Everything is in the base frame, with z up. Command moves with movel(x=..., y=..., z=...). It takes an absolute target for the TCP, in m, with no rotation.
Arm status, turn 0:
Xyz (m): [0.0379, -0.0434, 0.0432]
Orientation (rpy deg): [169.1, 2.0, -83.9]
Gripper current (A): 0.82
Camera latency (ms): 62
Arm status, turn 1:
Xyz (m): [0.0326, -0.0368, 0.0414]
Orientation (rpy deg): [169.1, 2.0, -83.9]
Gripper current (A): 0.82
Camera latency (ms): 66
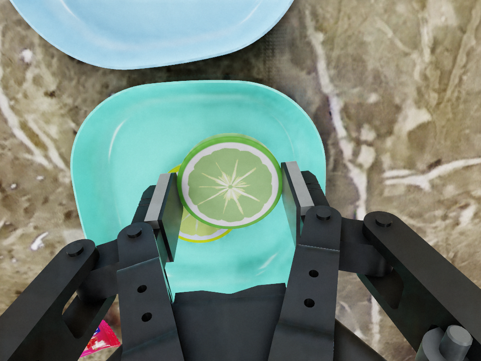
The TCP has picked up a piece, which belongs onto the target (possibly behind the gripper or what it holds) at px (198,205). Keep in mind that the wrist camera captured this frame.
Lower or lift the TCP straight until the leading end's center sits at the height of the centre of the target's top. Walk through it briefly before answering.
Now at [0.0326, -0.0368, 0.0414]
Move by [0.0000, 0.0000, -0.0208]
x: 0.0326 + 0.0000 = 0.0326
y: -0.0368 + 0.0000 = -0.0368
z: 0.0414 - 0.0208 = 0.0206
So: movel(x=0.0326, y=-0.0368, z=0.0206)
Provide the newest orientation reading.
[169.1, 2.0, -83.9]
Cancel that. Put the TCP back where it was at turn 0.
movel(x=0.0379, y=-0.0434, z=0.0432)
